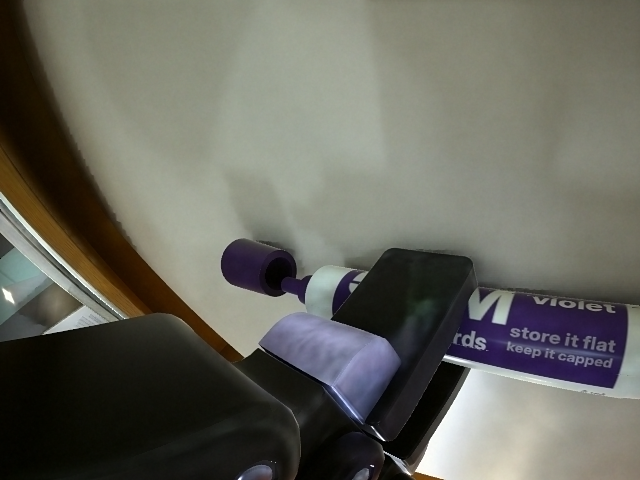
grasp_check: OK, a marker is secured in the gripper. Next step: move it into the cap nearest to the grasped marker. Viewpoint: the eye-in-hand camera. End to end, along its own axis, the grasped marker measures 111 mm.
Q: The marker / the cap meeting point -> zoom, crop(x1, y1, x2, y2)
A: crop(250, 230, 360, 340)
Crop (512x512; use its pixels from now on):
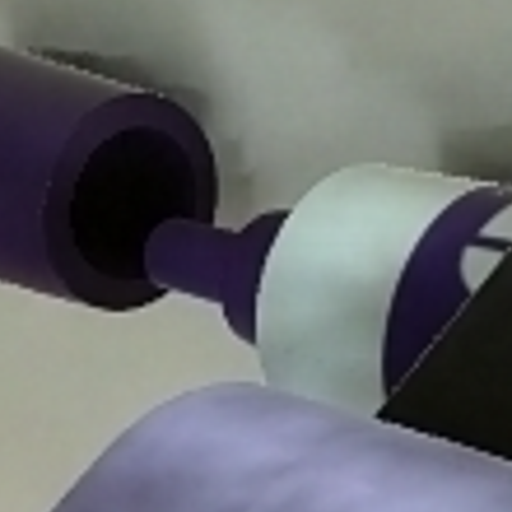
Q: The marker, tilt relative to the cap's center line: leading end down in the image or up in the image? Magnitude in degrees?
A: down, 2 deg
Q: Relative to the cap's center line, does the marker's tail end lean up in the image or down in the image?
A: up
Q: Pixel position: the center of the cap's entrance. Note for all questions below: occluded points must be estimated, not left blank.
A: x=135, y=204
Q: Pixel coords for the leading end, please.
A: x=153, y=248
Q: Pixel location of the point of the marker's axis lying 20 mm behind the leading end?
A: x=364, y=302
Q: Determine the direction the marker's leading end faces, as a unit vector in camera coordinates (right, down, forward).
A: [-0.72, -0.07, 0.69]
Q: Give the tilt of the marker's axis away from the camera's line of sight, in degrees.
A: 41 deg
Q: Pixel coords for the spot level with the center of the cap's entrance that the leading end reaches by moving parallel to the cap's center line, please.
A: x=132, y=241
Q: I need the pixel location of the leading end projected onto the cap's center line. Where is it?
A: x=157, y=210
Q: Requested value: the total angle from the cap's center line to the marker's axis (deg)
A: 2 deg
